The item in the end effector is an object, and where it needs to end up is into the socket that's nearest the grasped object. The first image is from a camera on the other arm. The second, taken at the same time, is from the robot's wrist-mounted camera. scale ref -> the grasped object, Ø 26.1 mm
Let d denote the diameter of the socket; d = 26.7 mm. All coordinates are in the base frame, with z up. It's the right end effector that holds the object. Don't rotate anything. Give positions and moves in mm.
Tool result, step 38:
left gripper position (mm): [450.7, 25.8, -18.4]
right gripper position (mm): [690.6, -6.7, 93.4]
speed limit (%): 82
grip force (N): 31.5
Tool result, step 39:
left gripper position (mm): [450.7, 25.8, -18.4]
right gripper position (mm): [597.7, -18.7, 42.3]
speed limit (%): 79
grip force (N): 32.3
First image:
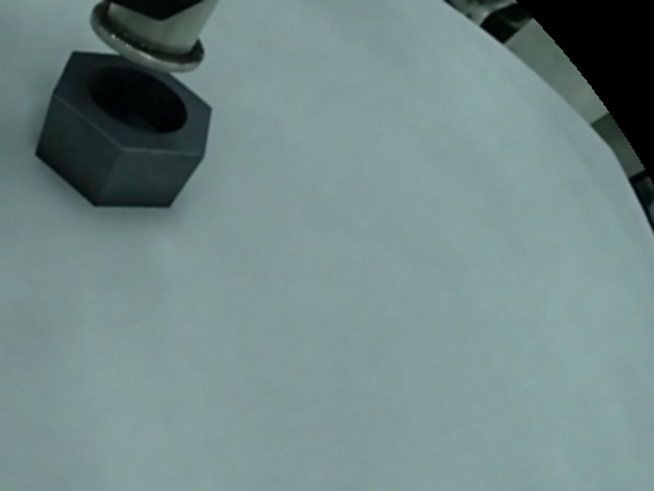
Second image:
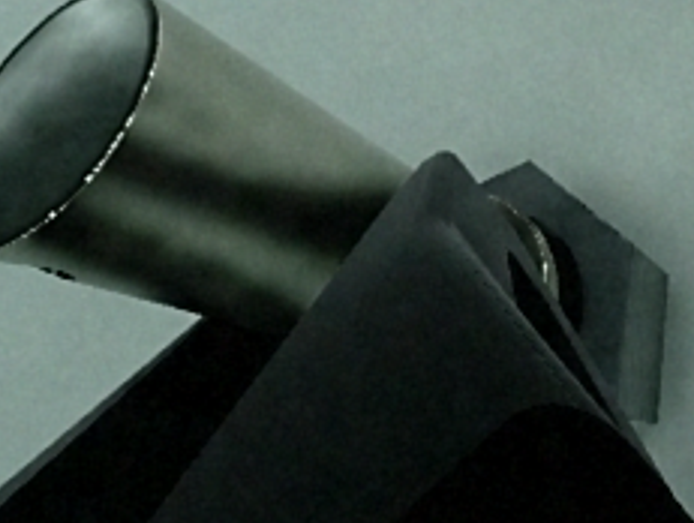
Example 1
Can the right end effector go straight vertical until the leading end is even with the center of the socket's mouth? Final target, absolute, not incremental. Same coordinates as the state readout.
[597.7, -18.7, 21.7]
